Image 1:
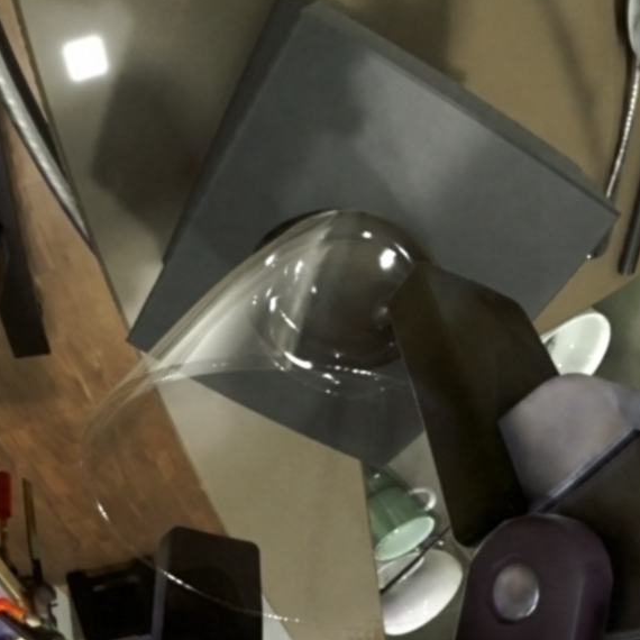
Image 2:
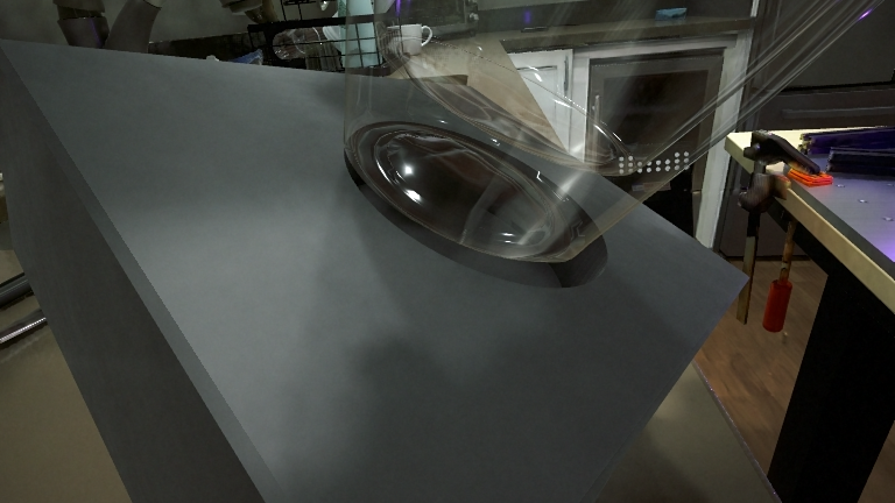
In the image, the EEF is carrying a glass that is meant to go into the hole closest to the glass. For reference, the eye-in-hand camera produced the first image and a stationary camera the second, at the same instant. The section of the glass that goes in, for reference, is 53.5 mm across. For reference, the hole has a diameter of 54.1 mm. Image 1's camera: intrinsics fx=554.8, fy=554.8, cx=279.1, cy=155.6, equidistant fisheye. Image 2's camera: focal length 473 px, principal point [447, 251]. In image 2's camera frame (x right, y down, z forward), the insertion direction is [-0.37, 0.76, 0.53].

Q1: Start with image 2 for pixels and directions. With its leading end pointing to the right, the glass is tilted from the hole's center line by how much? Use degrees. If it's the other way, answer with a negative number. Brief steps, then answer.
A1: Leading end at [467, 185]
30 mm back along its center line: [551, 15]
If it were straight, that would be at [548, 14]
The difference has a component of 3.5 px to the right
At about 6.83 px/mm, that's 3.5 / 6.83 = 0.5 mm
Its tail end leans asin(0.5 / 30) = 1° that way, so its leading end points to the left
=> -1
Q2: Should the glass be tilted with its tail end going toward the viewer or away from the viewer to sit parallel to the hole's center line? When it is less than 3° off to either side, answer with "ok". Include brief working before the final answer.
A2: If it were straight, the glass would be seen about 66° from end-on
It's seen about 67° from end-on
Its tail end leans 67 - 66 = 1° away from the viewer, so its leading end points toward the viewer
=> ok
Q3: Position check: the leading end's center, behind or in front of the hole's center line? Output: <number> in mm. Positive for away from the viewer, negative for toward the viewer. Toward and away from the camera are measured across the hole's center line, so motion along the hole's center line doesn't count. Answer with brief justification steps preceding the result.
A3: Image 2: leading end at [467, 185], hole at [482, 191]
Image 1: leading end at [350, 284], hole at [338, 299]
Let g be the gap along the axis, d the offset away from image 2's camera, and s the offset to the right in image 2
s ≈ -3.0 mm
In image 2 it looks -0.3 mm out along the axis: 0.92 g + 0.4 d + 0.01 s = -0.3
In image 1 it looks -4.1 mm out along the axis: 0.56 g + 0.83 d + 0.07 s = -4.1
Solving: g = 2.5 mm, d = -6.4 mm
=> -6.4
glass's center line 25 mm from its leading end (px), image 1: [341, 344]
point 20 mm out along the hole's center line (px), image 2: [530, 94]
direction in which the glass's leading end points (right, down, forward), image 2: [-0.39, 0.76, 0.52]
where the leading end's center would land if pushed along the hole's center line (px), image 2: [461, 197]
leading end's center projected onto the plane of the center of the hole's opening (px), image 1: [350, 279]
